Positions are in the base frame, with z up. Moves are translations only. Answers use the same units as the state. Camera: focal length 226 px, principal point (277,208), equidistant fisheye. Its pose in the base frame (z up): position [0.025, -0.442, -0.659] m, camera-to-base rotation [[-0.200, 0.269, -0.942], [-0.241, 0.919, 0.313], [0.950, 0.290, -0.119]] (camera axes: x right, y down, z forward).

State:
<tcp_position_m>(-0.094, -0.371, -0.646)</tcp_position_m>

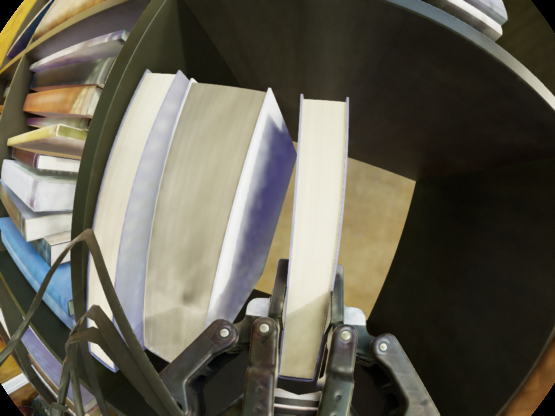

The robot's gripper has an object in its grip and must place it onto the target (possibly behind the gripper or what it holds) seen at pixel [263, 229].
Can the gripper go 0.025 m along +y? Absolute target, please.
(-0.094, -0.346, -0.646)
